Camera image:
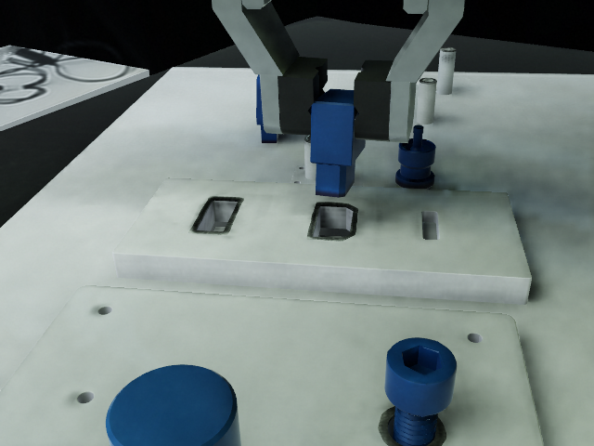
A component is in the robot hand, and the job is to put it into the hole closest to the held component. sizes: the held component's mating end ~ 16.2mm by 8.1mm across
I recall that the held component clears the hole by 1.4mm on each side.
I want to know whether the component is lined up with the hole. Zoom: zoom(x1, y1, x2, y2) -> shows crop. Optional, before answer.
zoom(230, 50, 490, 310)
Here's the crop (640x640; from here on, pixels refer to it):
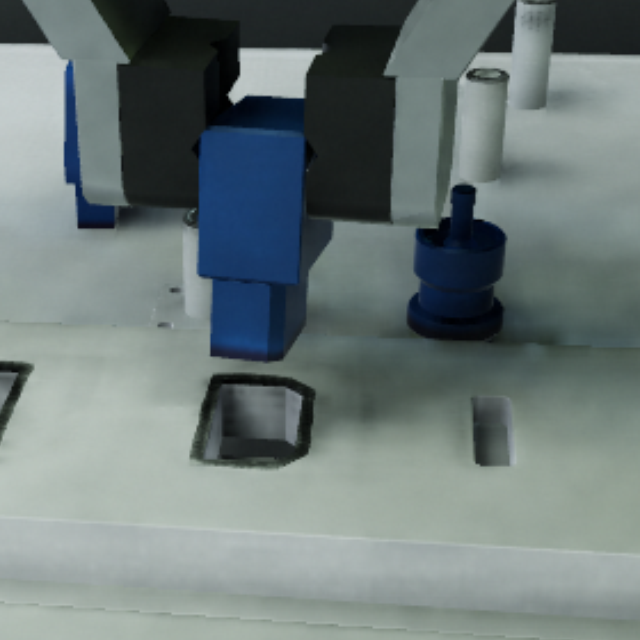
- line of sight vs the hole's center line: 60 degrees
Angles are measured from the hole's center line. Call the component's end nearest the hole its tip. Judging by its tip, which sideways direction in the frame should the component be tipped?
Right
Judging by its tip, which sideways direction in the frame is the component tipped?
Left
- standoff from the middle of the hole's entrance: 14 mm
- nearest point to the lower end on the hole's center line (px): (256, 317)
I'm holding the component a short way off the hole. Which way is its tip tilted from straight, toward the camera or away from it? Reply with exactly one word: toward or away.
toward
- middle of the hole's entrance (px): (255, 419)
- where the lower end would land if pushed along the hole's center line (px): (260, 442)
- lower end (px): (260, 338)
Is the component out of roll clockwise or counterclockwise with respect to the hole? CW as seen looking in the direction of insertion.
clockwise
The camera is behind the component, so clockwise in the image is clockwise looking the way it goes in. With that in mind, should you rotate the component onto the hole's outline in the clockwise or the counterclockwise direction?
Rotate it in the counterclockwise direction.
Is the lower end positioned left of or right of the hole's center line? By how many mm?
right, 1 mm
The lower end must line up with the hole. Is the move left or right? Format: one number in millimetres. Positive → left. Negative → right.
1
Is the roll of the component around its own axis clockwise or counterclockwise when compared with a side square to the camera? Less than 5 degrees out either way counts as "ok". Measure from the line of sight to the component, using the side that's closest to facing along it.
clockwise
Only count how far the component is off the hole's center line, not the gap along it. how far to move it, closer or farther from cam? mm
farther, 6 mm
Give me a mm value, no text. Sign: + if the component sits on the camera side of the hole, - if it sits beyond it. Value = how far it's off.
6
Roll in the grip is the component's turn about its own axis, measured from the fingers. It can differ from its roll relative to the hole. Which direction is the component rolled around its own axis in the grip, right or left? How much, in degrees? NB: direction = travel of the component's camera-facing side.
left, 1 degree
